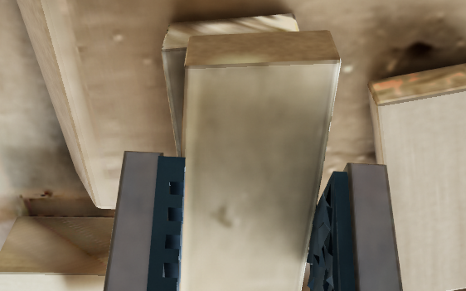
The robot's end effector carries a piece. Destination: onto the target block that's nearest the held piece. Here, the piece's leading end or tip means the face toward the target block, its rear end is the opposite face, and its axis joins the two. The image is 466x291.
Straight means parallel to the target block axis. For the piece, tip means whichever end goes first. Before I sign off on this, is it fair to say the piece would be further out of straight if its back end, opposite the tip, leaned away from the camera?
Yes

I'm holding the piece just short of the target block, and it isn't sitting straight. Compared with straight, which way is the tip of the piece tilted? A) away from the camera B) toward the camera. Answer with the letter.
B

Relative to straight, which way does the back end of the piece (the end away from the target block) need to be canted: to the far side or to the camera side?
Camera side

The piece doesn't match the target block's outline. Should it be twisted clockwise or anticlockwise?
anticlockwise

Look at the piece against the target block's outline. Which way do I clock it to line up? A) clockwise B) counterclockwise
B
